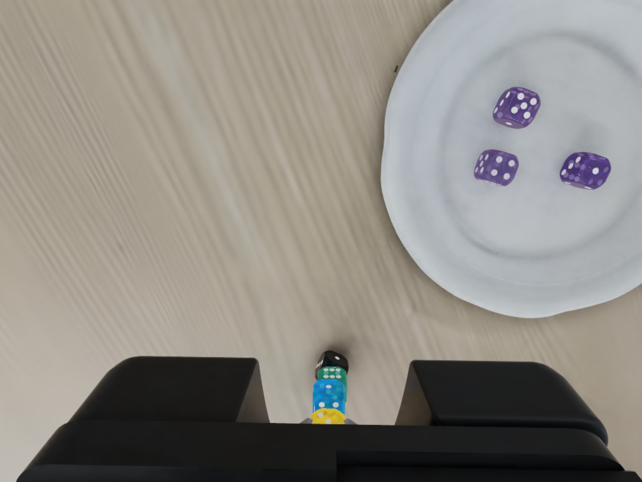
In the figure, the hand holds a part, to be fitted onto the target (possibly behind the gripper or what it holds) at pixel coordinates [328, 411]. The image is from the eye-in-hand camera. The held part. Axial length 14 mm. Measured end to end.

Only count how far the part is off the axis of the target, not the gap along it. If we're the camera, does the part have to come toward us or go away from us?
toward us

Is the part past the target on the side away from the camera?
Yes

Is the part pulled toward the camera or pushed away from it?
pushed

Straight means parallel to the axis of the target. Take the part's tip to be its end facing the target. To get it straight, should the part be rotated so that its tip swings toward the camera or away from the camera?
Away from the camera

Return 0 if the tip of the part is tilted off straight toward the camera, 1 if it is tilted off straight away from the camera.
0

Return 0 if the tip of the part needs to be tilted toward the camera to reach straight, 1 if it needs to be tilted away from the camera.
1
